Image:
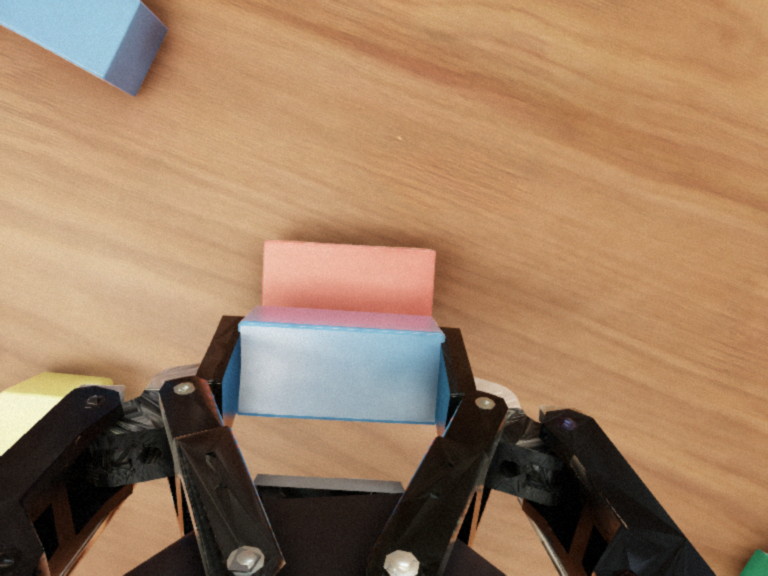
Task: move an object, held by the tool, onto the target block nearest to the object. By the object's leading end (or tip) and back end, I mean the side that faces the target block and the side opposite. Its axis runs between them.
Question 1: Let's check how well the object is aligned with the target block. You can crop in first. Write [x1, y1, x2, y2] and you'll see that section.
[170, 190, 530, 550]
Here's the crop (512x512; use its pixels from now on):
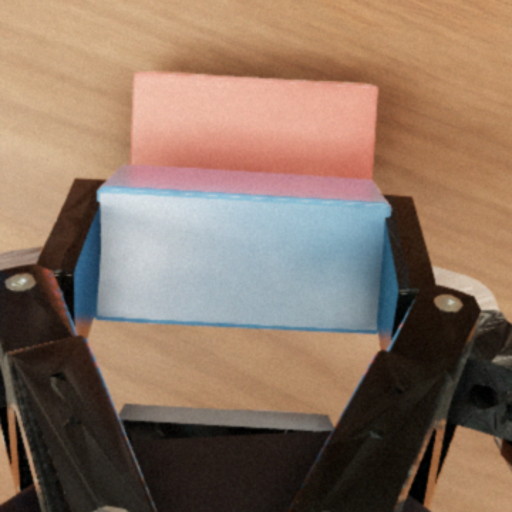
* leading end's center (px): [244, 229]
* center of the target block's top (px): [252, 137]
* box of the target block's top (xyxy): [127, 71, 378, 202]
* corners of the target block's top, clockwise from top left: [131, 71], [378, 84], [371, 202], [127, 191]
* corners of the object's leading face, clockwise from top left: [118, 163], [375, 178], [366, 294], [113, 281]
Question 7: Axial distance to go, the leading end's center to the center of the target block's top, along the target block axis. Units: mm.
Can't tell exactly from nearly end-on: about 1 to 24 mm. A look from the side would help.
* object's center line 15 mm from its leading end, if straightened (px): [241, 243]
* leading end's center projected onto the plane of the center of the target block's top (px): [246, 221]
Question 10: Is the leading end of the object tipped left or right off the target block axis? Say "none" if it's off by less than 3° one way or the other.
none
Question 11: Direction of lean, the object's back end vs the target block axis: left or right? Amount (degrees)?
1° right
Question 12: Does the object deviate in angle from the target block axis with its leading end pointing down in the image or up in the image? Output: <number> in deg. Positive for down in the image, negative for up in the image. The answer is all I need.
-2
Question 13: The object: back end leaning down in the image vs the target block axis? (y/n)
yes
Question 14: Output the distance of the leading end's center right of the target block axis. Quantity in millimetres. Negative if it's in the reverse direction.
-2
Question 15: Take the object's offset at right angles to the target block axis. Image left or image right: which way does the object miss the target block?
Image left
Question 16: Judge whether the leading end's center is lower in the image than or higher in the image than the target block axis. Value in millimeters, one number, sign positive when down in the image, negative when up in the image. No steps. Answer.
21
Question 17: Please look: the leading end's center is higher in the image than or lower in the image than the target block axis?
lower
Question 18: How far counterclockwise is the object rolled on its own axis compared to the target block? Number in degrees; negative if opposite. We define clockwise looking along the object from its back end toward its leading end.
-1
